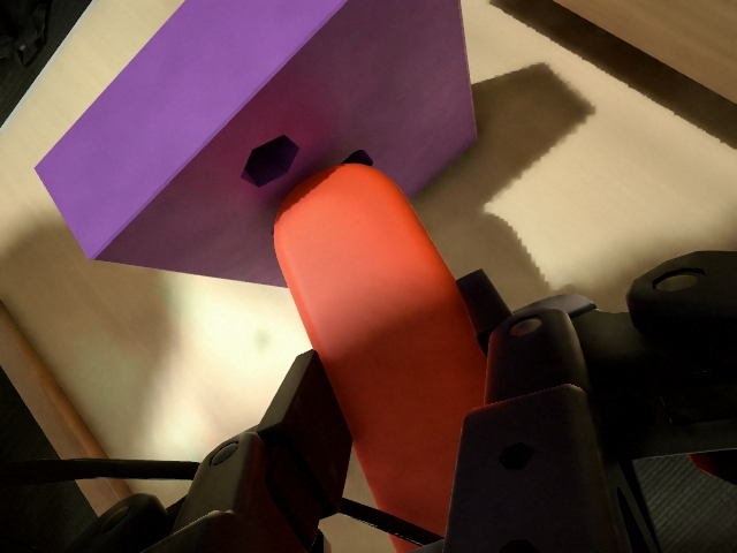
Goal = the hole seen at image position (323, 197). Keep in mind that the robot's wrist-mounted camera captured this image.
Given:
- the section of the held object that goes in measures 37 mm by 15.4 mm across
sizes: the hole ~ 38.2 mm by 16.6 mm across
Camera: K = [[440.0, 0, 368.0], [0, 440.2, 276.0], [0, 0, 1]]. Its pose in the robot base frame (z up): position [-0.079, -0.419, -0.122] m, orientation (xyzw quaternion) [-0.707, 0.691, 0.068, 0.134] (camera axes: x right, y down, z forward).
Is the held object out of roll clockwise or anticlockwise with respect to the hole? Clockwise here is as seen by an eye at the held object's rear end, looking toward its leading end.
Clockwise

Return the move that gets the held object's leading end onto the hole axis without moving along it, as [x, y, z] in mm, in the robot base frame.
[-2.4, 2.8, -13.8]

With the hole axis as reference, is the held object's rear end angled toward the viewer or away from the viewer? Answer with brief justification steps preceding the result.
If it were straight, the held object would be seen about 62° from end-on
It's seen about 66° from end-on
Its rear end leans 66 - 62 = 4° away from the viewer, so its leading end points toward the viewer
So: Away

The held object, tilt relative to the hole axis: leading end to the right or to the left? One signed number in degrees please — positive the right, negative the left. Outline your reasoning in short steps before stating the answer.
Leading end at [318, 181]
50 mm back along its center line: [400, 345]
If it were straight, that would be at [434, 322]
The difference has a component of 41.4 px to the left
At about 3.96 px/mm, that's 41.4 / 3.96 = 10.5 mm
Its rear end leans asin(10.5 / 50) = 12° that way, so its leading end points to the right
So: 12

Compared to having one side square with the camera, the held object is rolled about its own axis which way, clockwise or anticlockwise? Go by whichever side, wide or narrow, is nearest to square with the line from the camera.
Anticlockwise

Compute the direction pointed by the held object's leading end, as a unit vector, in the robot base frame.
[0.88, 0.48, 0.03]

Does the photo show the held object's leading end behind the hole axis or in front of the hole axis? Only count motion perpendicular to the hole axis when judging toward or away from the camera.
In front

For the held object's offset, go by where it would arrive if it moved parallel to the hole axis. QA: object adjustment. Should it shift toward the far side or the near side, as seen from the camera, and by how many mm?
Far side, 14.2 mm

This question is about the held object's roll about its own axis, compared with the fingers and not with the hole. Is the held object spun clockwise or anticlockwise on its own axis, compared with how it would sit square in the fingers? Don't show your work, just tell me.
Clockwise

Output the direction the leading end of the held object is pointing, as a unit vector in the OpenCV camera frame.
[-0.44, -0.88, 0.18]

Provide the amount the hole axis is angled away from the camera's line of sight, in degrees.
64°

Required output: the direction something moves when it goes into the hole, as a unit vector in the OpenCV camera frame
[-0.61, -0.75, 0.25]

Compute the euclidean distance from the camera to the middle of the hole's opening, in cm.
13.9 cm

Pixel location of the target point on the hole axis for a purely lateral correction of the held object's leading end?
[327, 203]

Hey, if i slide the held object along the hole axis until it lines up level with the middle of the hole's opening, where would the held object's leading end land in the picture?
[313, 175]

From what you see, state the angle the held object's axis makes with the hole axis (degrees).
13°
